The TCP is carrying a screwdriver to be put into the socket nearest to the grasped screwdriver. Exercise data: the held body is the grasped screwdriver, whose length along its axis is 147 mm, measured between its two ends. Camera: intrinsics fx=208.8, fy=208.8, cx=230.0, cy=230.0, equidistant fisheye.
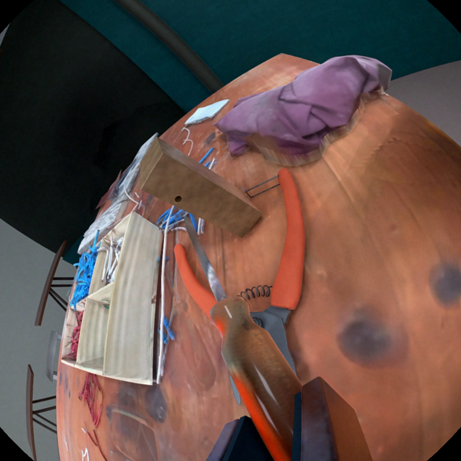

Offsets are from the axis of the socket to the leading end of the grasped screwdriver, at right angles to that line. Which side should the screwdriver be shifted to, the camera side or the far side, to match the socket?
The camera side, 1.7 mm.
